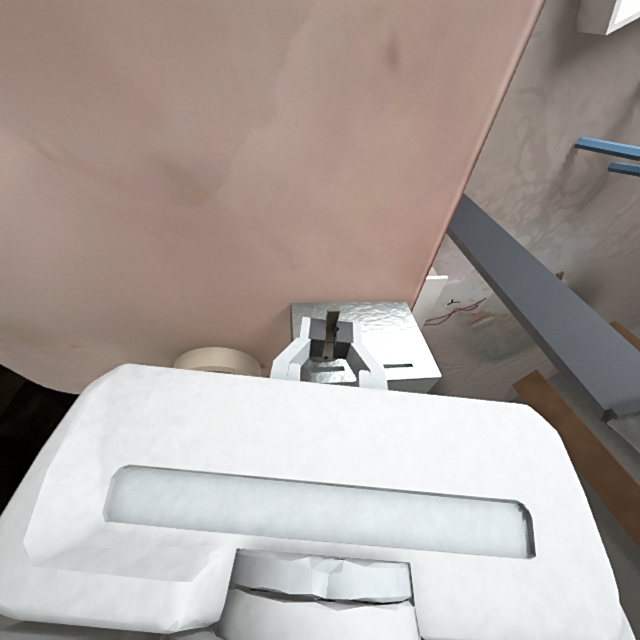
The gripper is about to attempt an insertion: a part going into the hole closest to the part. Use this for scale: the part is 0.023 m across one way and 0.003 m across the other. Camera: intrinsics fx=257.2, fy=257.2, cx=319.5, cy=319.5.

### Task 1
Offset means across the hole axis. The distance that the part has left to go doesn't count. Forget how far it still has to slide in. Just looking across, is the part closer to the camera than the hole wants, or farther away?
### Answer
farther away
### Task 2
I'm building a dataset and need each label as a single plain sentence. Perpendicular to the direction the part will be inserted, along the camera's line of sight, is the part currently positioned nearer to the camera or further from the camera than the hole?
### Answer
It is positioned further from the camera.
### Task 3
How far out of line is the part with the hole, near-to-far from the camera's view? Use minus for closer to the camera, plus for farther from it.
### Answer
+5.0 mm
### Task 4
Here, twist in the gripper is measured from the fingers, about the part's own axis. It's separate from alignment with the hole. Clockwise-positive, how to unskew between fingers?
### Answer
+11°
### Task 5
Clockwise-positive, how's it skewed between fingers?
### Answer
-11°
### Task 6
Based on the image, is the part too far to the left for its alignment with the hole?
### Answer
Yes
